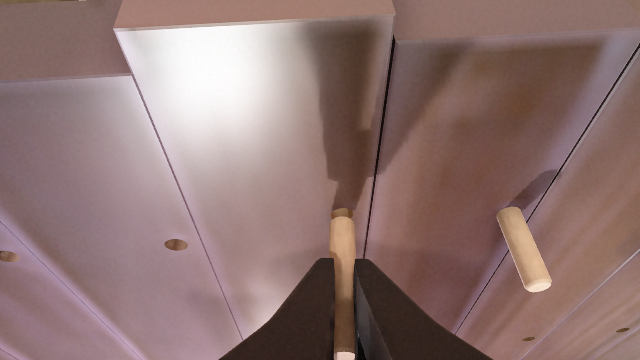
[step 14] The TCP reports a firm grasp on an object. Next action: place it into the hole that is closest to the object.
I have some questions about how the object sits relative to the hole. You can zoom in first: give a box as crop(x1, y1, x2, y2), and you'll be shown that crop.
crop(260, 150, 470, 360)
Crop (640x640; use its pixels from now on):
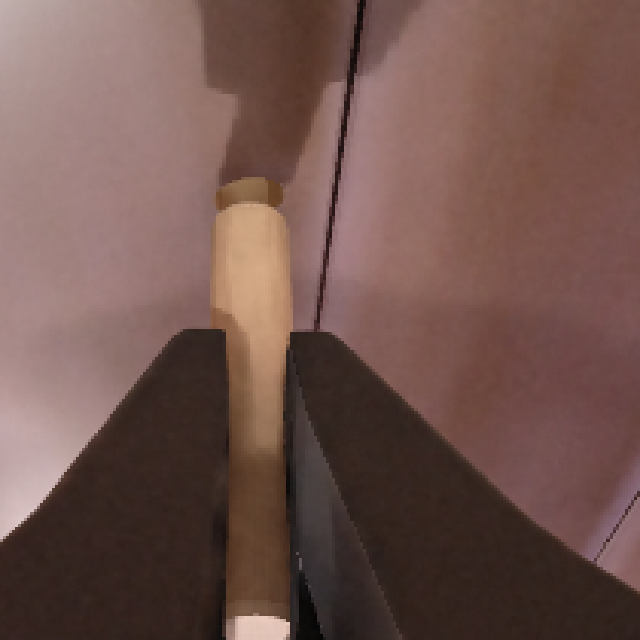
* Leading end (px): [249, 220]
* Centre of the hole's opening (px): [249, 197]
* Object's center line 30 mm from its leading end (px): [255, 629]
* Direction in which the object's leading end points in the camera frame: [0.02, -0.75, 0.66]
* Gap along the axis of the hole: 2.4 mm
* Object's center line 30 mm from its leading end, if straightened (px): [305, 636]
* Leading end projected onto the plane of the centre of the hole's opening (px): [246, 193]
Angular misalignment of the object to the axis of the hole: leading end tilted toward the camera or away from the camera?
Away
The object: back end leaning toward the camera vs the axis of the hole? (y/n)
Yes
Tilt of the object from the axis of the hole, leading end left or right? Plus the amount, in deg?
Right, 6°
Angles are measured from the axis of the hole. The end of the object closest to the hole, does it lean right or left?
It leans right.
